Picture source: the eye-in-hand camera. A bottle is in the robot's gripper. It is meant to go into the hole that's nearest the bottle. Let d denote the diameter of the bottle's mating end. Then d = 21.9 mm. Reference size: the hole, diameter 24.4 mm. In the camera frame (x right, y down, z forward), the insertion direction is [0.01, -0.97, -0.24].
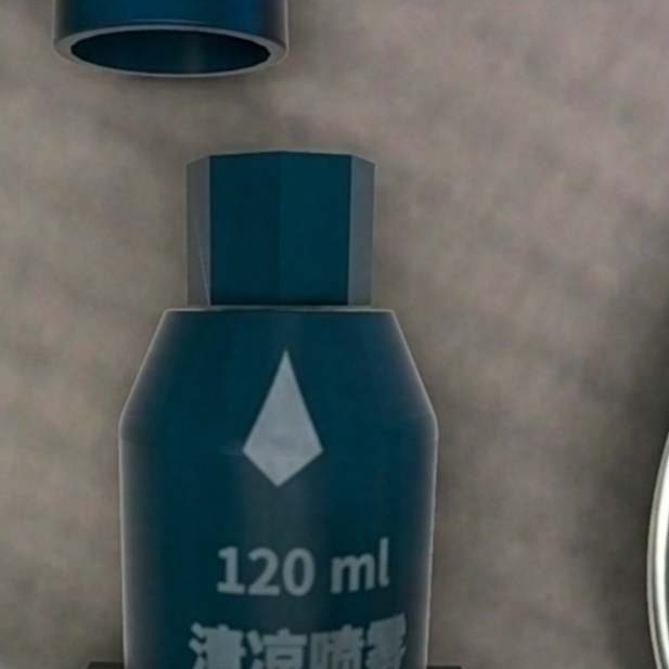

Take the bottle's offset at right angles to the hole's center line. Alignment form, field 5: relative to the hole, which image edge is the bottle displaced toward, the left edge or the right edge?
Right edge
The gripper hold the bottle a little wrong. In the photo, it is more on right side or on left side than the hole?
Right side
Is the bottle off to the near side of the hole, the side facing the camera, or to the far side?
near
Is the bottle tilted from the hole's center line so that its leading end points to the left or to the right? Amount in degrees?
Left, 1°
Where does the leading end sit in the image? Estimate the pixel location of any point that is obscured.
(280, 163)
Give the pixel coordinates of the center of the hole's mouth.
(171, 53)
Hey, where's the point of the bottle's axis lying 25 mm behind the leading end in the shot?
(277, 365)
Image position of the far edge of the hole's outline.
(175, 74)
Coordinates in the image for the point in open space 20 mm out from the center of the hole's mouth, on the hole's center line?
(171, 221)
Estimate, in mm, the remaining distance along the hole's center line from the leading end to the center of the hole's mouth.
13.1 mm
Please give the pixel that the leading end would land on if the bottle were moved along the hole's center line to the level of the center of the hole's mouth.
(282, 50)
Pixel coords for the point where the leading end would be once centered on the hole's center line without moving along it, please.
(171, 165)
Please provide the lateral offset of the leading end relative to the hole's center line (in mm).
14.1 mm
